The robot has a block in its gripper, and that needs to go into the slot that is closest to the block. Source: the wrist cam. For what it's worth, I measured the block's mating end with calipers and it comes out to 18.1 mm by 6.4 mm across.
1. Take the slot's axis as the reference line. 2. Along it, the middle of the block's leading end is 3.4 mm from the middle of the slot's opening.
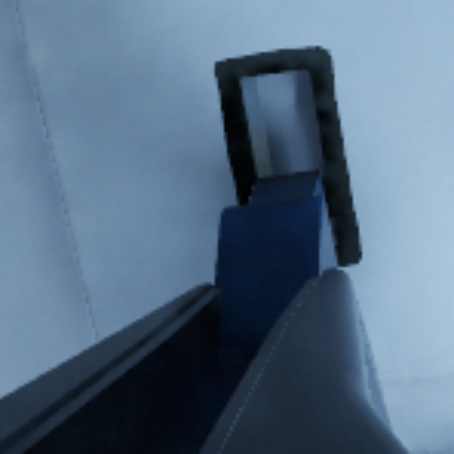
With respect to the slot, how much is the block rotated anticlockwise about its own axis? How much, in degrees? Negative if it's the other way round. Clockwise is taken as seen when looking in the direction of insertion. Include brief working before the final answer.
Across its leading end, its midline runs from x=274, y=259 to x=335, y=251
Matched to the slot, that would run from x=274, y=258 to x=335, y=252
So it's rolled about 1° anticlockwise
Answer: 1

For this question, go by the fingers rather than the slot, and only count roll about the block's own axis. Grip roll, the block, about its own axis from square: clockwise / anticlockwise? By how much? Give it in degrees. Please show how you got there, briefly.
Across its leading end, its midline runs from x=274, y=259 to x=335, y=251
Square in the fingers, that would run from x=274, y=259 to x=335, y=251
So it's rolled about 0°
Answer: 0 deg

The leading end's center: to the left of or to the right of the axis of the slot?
Right

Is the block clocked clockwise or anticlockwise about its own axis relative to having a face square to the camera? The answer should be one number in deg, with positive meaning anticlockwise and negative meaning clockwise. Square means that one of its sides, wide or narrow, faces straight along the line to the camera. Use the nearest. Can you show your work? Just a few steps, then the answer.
Across its leading end, its midline runs from x=274, y=259 to x=335, y=251
Square to the camera, that would run from x=274, y=248 to x=335, y=261
So it's rolled about 22° anticlockwise
Answer: 22

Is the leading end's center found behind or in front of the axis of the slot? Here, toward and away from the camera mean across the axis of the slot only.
Behind

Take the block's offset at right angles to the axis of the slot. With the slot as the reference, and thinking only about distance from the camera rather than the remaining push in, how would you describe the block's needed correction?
Closer to the camera

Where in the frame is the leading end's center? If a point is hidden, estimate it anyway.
x=304, y=255

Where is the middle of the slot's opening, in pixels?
x=288, y=164

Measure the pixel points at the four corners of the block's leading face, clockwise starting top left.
x=256, y=177, x=319, y=169, x=350, y=328, x=290, y=335

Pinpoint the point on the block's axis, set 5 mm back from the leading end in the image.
x=299, y=277

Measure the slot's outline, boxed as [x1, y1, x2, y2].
[236, 68, 338, 255]

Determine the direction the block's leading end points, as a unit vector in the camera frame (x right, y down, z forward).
[0.09, -0.41, 0.91]

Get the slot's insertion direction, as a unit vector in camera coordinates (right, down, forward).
[0.11, -0.34, 0.93]

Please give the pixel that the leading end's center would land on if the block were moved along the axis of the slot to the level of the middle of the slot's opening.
x=308, y=243

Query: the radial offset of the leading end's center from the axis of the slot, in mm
8.8
